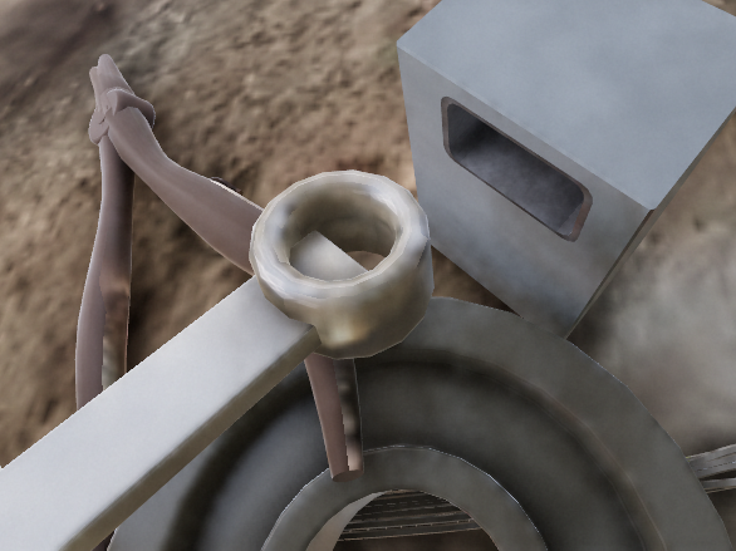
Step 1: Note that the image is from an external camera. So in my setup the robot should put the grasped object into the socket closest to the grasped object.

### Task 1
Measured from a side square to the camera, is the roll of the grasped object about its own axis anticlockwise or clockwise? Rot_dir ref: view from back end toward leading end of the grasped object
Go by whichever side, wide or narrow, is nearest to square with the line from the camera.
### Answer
anticlockwise

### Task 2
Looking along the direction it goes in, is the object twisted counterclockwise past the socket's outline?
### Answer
Yes.

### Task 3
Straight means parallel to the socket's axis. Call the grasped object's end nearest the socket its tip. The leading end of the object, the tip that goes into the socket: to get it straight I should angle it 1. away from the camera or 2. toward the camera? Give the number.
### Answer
2

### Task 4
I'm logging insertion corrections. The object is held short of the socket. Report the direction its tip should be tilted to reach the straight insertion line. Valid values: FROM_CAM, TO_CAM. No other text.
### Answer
TO_CAM

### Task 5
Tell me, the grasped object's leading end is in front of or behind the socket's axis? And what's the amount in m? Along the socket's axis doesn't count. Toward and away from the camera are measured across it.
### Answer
in front, 0.0021 m

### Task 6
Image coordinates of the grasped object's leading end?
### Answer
(404, 212)

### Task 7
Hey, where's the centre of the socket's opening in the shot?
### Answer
(509, 171)

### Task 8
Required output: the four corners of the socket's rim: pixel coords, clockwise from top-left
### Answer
(446, 97), (588, 191), (568, 239), (448, 155)

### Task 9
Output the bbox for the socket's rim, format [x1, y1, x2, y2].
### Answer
[446, 97, 588, 239]

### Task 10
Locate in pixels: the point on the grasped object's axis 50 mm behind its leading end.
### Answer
(150, 429)

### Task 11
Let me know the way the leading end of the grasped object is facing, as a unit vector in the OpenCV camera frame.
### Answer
[0.67, -0.56, 0.49]

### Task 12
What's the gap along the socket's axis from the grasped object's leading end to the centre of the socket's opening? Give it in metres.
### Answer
0.0203 m

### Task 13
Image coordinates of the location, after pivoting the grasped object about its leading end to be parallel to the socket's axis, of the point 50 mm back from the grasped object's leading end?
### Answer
(180, 444)

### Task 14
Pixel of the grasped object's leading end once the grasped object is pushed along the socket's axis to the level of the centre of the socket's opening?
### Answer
(478, 135)
